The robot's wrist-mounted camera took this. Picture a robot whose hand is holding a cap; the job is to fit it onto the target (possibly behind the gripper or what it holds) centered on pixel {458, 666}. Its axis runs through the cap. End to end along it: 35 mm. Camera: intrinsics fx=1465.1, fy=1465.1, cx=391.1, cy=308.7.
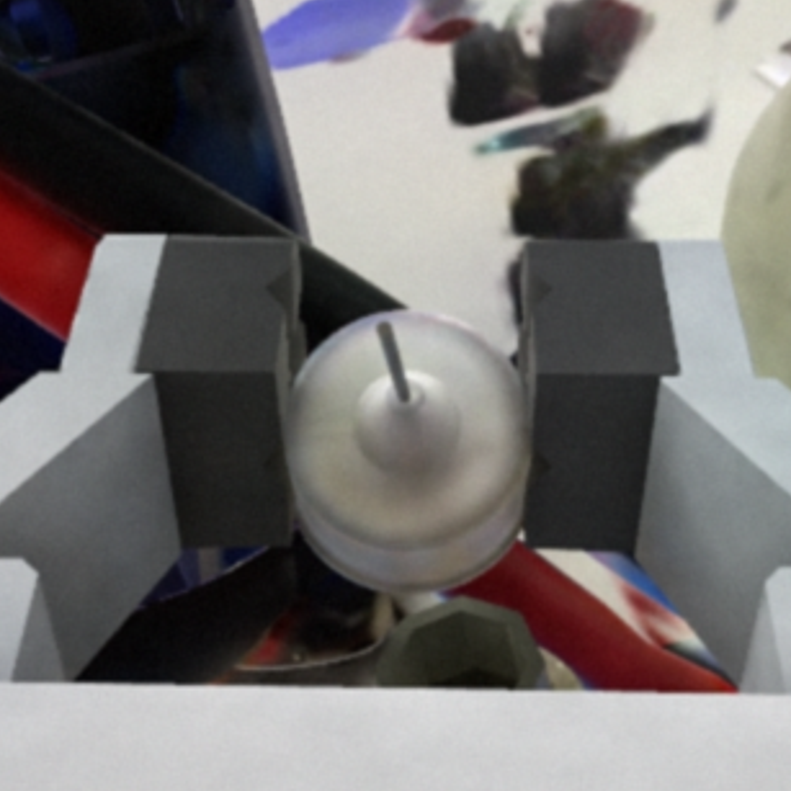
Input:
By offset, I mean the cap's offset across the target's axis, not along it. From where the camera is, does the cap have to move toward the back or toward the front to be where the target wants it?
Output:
front
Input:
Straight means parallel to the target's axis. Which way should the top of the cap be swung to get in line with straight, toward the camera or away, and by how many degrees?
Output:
Away from the camera, 28.9°
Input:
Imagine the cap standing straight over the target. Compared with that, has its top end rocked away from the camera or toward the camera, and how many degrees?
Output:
Toward the camera, 28.9 degrees.
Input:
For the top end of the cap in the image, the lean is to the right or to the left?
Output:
right
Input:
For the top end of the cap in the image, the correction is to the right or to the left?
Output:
left
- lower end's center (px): (411, 468)
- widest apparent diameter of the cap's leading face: 252 px
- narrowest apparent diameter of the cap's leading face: 245 px
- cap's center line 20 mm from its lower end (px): (405, 393)
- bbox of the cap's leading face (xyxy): [285, 348, 537, 595]
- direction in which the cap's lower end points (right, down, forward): [0.03, 0.35, 0.94]
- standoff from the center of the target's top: 14.0 mm
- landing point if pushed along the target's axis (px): (440, 578)
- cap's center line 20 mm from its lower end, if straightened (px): (360, 276)
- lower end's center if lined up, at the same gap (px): (428, 557)
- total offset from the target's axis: 9.0 mm
